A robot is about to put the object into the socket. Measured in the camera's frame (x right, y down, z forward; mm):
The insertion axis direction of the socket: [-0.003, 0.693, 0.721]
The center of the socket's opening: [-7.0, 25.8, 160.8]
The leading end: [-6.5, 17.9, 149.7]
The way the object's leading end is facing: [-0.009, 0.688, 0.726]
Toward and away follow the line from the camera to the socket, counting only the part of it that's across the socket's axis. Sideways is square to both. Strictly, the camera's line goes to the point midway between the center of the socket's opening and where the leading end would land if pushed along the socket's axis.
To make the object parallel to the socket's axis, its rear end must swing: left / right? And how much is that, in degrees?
0°
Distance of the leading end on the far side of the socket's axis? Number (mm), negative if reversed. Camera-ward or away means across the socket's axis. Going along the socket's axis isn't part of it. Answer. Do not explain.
-2
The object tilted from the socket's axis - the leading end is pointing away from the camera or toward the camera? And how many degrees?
0°
